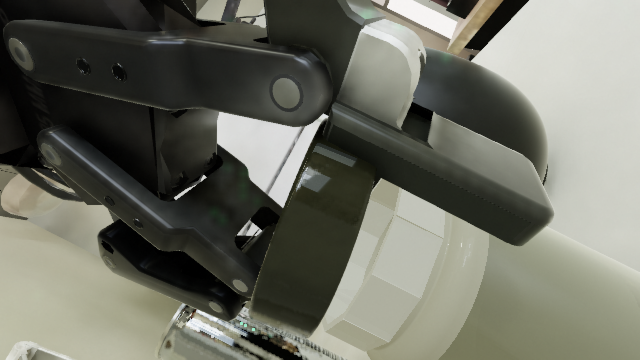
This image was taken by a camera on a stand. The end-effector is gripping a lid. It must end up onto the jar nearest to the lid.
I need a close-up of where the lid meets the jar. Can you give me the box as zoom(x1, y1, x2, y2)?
zoom(180, 30, 500, 350)
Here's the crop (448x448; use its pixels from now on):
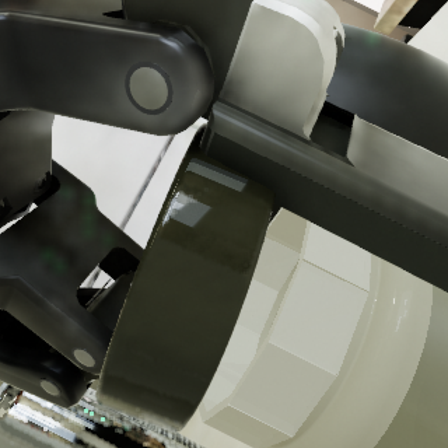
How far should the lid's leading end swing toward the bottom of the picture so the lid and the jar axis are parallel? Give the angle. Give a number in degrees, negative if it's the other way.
6
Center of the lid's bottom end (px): [222, 281]
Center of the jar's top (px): [250, 296]
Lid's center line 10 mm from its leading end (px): [163, 259]
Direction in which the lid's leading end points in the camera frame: [0.94, 0.35, 0.01]
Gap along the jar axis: 5.1 mm
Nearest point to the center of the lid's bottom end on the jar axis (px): [222, 282]
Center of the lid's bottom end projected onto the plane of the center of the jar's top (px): [251, 295]
